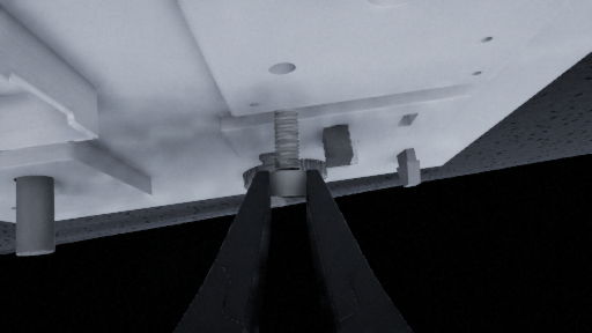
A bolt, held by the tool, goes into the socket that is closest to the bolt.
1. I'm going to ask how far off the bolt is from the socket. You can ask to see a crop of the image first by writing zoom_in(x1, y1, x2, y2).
zoom_in(200, 20, 420, 240)
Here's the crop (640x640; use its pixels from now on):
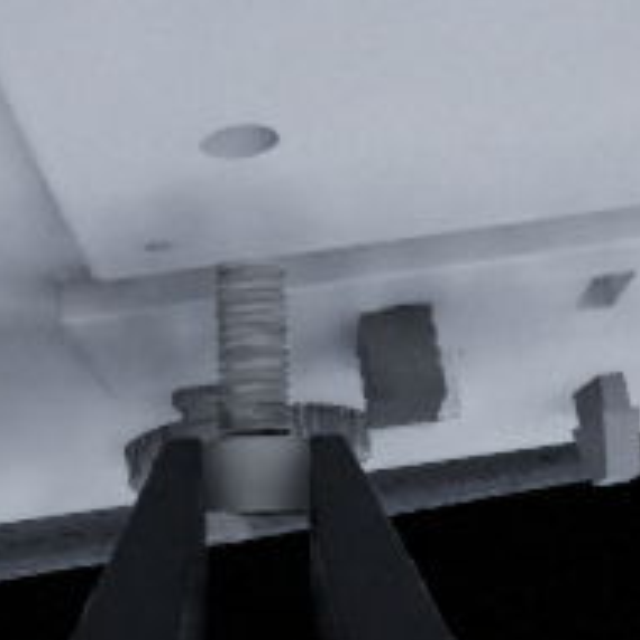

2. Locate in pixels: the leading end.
[250, 267]

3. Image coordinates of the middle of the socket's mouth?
[239, 143]

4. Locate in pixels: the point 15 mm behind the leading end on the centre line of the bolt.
[254, 397]

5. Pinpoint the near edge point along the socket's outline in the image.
[237, 126]

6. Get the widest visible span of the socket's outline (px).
76

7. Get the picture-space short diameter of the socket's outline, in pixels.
33

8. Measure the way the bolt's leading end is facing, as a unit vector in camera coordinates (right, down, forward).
[-0.03, -0.99, 0.13]

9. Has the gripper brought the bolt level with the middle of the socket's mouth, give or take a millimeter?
no

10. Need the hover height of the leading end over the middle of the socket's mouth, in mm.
14.9

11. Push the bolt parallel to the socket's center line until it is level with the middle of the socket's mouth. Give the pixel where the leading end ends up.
[233, 148]

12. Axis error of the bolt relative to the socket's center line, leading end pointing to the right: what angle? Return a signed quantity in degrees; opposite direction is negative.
6

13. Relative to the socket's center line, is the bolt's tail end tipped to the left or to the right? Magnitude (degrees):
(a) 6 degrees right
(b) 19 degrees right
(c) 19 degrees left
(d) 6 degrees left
d

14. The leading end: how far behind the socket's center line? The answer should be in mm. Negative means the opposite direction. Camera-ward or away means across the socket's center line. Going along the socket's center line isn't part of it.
1.0

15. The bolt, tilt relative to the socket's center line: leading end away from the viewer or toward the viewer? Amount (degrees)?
6 degrees toward

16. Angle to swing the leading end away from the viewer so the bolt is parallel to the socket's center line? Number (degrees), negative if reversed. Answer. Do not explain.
6
